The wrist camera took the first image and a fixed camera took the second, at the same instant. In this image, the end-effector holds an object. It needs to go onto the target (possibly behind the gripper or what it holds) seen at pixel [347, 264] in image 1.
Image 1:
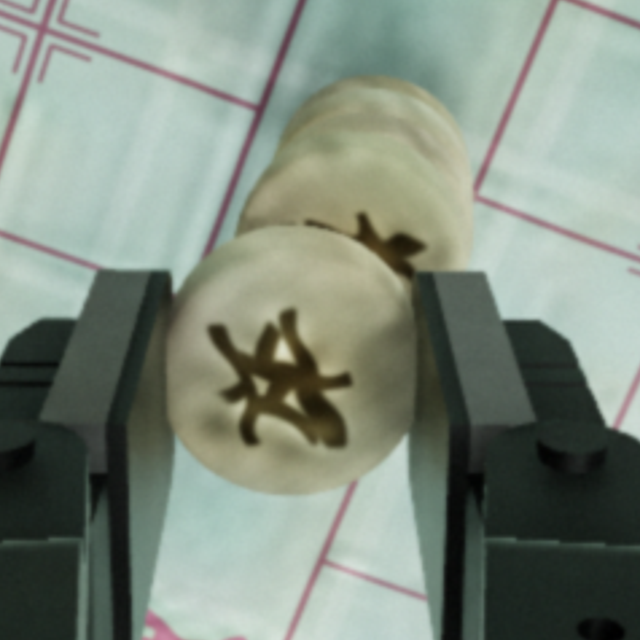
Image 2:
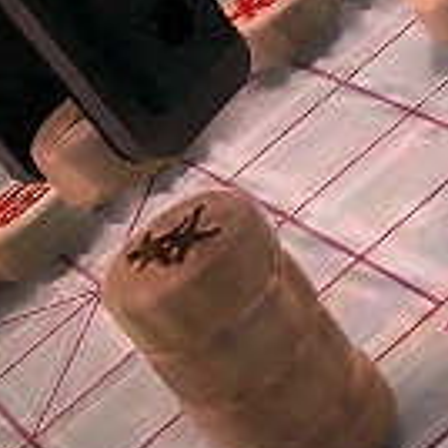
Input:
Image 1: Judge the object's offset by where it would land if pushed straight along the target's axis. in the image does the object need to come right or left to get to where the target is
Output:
right
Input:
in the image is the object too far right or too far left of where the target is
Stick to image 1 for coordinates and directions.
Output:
too far left
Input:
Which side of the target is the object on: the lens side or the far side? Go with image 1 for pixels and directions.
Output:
the far side
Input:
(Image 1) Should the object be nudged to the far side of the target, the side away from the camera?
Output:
No
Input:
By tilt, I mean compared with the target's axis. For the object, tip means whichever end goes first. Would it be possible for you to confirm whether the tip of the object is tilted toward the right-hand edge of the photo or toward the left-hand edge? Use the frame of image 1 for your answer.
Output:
It is tilted toward the left-hand edge.
